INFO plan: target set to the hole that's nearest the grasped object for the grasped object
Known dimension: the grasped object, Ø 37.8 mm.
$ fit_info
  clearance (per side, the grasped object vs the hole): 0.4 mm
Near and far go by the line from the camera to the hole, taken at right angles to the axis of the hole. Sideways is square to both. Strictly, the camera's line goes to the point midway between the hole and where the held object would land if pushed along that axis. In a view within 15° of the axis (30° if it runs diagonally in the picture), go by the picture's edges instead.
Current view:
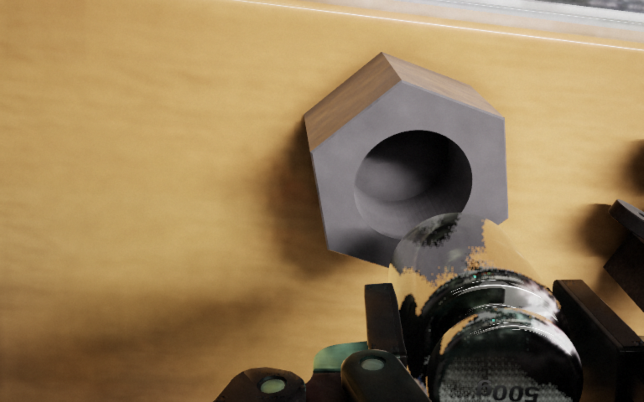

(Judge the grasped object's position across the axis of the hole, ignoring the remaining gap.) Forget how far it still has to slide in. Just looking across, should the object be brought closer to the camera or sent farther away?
closer

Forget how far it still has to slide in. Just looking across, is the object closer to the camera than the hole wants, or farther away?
farther away

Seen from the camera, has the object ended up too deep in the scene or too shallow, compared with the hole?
Too deep

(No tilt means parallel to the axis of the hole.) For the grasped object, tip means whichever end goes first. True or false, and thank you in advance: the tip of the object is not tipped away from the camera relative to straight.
False
